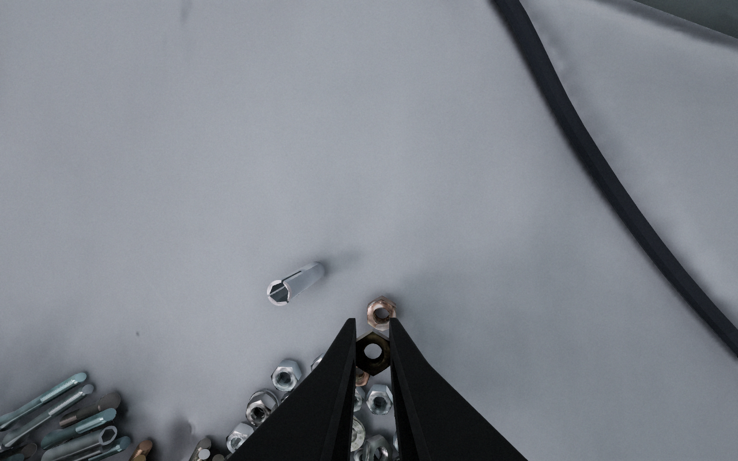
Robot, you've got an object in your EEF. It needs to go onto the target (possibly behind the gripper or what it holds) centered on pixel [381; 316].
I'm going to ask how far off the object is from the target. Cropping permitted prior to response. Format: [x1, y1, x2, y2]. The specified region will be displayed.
[320, 280, 430, 390]
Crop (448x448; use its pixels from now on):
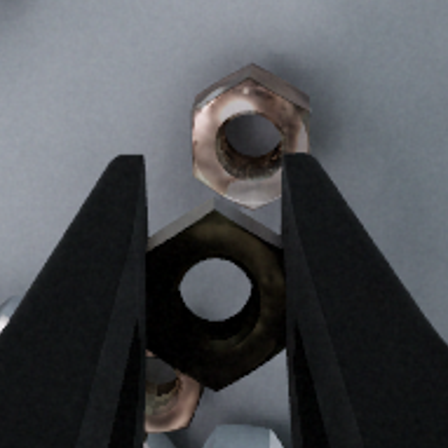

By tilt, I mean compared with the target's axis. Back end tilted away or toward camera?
toward

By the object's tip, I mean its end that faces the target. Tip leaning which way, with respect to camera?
Away from the camera.

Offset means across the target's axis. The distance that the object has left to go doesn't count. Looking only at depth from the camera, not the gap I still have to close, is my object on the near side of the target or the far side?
It's on the far side.

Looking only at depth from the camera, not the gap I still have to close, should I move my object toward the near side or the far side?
Toward the near side.

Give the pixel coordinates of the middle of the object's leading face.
(215, 279)

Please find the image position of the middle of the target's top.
(250, 146)

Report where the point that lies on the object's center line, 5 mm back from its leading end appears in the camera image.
(215, 294)

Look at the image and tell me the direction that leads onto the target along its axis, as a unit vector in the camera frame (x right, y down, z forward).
[0.11, -0.04, 0.99]

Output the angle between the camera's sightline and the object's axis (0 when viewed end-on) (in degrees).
16 degrees

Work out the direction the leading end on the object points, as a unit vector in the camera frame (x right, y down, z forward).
[0.01, 0.17, 0.99]

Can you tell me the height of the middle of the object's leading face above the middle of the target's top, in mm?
28.1 mm

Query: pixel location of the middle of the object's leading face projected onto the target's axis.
(235, 246)

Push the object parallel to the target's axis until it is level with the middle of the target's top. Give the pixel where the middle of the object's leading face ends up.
(234, 172)
